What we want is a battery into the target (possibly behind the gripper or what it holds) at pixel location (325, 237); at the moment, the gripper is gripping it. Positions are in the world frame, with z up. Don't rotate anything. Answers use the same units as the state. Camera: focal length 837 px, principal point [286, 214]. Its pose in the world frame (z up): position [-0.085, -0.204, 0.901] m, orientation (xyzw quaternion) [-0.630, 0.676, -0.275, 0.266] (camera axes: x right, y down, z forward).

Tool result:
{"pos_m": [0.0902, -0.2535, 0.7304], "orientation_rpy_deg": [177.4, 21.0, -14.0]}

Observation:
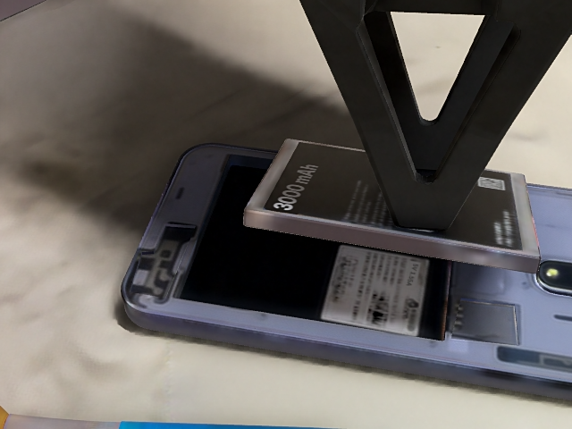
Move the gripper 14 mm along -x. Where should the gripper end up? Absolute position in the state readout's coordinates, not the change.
[0.0762, -0.2535, 0.7304]
